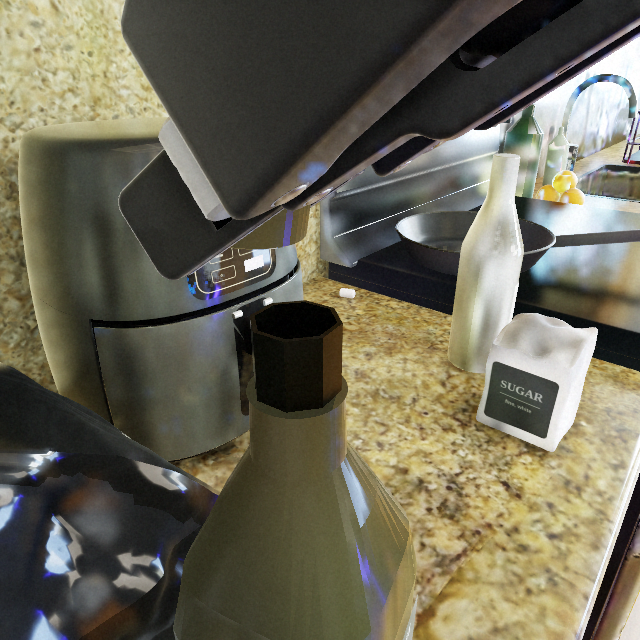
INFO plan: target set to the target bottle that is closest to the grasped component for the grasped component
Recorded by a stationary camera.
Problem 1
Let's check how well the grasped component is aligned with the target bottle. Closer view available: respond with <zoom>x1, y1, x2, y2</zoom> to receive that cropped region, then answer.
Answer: <zoom>80, 160, 430, 510</zoom>
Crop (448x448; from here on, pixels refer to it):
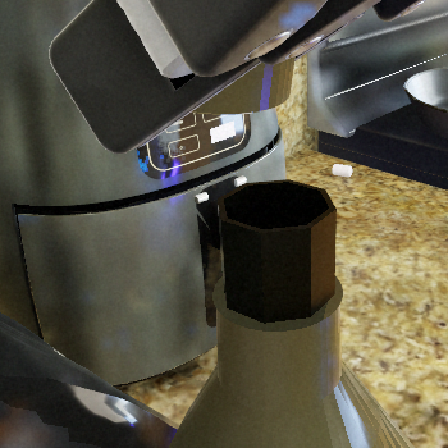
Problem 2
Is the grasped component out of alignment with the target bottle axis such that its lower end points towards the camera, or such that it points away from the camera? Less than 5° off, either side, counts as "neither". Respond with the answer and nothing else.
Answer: neither
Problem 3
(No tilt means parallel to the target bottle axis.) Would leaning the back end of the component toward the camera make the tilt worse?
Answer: Yes
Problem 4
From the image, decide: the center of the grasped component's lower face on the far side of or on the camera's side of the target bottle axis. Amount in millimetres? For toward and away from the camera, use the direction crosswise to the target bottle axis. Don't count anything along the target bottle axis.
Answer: 7.0 mm to the camera's side
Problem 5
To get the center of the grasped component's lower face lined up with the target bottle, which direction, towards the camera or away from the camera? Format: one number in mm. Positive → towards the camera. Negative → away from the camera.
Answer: -7.0
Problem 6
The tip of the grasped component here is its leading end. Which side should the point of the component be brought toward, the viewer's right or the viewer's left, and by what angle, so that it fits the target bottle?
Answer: The viewer's right, 8°
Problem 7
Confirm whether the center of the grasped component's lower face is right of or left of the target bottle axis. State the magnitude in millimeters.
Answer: 12.9 mm left
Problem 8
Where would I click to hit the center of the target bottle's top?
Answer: [275, 203]
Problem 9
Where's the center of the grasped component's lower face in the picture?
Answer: [204, 83]
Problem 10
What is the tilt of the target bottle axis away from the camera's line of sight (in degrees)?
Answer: 64
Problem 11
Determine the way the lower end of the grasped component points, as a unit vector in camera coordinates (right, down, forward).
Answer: [-0.15, 0.87, 0.48]
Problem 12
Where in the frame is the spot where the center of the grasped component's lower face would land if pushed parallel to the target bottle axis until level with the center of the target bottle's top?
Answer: [215, 221]
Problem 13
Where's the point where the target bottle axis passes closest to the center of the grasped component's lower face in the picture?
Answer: [271, 72]
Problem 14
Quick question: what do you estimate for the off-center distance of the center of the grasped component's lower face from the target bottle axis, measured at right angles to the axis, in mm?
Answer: 14.7
